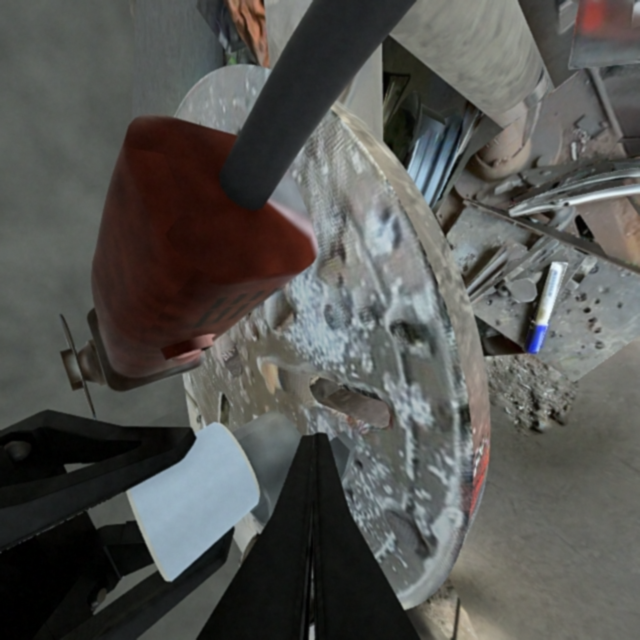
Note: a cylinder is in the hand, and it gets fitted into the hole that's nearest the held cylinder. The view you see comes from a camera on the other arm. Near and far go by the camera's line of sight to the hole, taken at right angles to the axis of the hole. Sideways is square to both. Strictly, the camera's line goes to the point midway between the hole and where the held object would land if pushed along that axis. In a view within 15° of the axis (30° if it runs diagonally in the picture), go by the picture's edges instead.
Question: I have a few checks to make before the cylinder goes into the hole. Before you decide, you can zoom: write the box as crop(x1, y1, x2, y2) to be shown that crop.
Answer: crop(80, 350, 310, 580)
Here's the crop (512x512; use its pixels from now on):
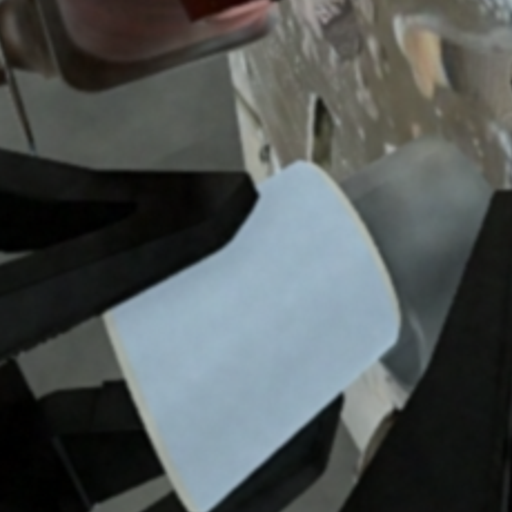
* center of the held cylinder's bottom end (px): (349, 244)
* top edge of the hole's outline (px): (326, 204)
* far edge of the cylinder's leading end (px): (334, 258)
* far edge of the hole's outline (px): (348, 301)
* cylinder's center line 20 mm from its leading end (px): (232, 329)
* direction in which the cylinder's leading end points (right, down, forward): [0.70, -0.32, 0.64]
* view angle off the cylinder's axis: 78°
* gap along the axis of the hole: 1.6 mm
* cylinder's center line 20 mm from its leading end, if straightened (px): (230, 322)
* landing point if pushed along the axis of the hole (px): (358, 238)

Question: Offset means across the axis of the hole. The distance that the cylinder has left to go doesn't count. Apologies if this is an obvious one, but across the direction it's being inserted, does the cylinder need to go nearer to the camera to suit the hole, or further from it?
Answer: further

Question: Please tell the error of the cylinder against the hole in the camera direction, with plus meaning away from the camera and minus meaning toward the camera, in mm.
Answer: -9.8 mm

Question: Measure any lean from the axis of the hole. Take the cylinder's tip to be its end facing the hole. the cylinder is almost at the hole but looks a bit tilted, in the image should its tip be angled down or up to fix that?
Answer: its tip should be angled down.

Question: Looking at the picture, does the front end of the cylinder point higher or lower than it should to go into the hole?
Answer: higher
